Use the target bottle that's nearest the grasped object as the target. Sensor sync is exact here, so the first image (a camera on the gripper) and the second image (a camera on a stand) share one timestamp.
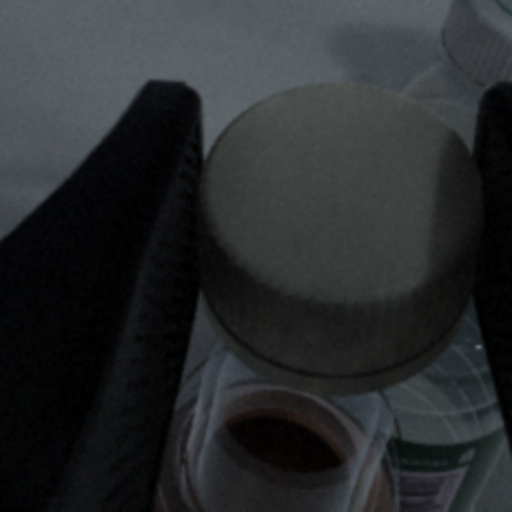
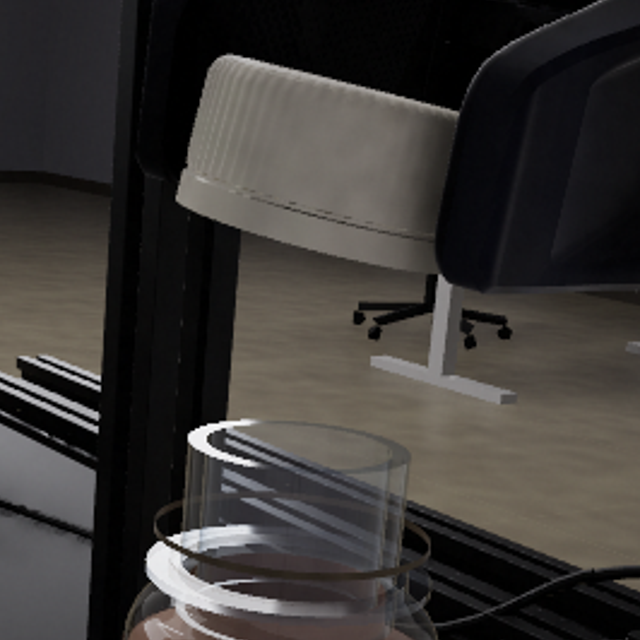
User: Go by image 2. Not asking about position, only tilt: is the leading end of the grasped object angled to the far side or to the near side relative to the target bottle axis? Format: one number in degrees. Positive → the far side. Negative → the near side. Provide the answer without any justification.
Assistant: +1
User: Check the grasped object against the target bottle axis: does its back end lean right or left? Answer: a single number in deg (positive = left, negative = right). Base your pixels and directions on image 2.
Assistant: -10
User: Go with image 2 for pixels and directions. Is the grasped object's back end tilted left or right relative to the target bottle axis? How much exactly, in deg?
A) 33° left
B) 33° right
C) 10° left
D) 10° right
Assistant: D
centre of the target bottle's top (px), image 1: (299, 392)
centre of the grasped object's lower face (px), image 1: (337, 268)
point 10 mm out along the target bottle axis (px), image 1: (314, 344)
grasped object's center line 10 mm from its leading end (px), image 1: (340, 212)
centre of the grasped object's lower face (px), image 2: (316, 233)
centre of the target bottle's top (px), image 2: (299, 445)
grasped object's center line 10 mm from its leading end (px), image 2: (340, 142)
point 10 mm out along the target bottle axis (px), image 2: (307, 358)
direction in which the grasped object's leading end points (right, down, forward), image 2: [-0.24, 0.93, 0.28]
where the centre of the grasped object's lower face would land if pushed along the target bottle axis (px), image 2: (297, 445)
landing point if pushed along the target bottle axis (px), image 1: (300, 391)
